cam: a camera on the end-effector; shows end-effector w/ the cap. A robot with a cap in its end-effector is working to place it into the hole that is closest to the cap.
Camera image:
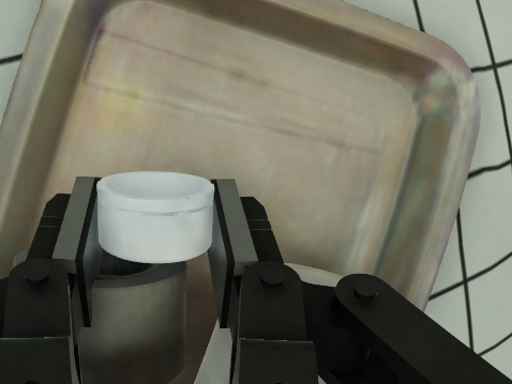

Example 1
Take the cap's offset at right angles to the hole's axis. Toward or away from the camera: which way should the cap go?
Away from the camera

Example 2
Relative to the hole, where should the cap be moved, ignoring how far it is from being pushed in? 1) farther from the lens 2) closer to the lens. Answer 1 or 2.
1

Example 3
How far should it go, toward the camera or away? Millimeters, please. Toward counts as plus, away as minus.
-8 mm

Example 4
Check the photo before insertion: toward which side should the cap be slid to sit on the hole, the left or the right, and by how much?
The left, 15 mm

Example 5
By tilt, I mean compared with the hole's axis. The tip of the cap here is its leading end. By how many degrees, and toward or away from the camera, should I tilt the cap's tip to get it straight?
6 degrees, toward the camera.

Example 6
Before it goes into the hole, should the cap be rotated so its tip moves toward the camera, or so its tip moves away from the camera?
It should be rotated so its tip moves toward the camera.

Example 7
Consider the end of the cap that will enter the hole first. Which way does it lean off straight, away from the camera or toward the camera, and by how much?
Away from the camera, 6°
